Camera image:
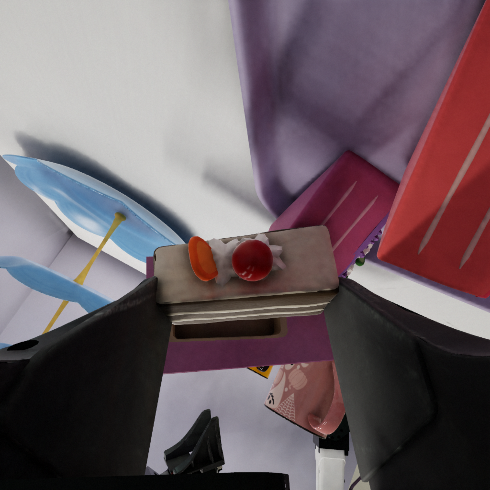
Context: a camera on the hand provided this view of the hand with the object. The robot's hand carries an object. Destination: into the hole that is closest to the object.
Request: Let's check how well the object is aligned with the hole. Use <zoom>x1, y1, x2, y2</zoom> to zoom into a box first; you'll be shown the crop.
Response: <zoom>140, 240, 380, 480</zoom>
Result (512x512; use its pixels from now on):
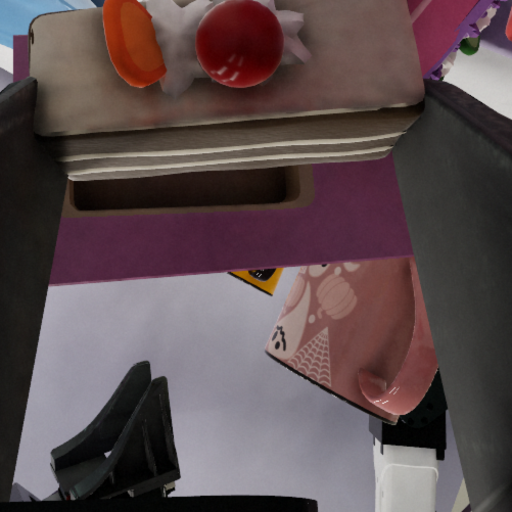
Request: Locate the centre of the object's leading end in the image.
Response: [222, 111]
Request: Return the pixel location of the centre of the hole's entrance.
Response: [185, 159]
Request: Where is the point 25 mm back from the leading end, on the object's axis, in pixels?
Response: [222, 72]
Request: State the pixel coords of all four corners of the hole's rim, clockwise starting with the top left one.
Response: [67, 115], [292, 103], [301, 201], [69, 217]
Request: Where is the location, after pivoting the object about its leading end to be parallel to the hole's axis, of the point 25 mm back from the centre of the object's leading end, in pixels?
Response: [239, 91]
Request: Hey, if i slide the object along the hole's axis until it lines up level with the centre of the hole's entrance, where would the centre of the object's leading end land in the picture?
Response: [193, 144]
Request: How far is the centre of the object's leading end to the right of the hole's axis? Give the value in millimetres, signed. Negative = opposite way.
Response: 2.2
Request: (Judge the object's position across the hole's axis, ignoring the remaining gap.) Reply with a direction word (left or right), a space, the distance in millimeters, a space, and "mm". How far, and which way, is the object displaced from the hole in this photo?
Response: right 2.2 mm
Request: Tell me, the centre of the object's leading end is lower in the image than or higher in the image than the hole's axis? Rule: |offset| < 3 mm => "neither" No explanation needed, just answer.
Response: higher
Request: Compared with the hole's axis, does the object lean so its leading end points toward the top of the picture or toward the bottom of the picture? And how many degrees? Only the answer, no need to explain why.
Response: 8° down
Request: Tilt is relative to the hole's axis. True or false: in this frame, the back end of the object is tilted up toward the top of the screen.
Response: True
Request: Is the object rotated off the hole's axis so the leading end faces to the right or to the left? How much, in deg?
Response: 7° right
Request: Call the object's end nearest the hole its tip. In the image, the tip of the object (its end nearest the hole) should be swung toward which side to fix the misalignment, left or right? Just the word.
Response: left
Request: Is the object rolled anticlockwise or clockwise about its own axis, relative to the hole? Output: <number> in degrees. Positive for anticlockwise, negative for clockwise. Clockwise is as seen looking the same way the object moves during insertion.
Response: 1
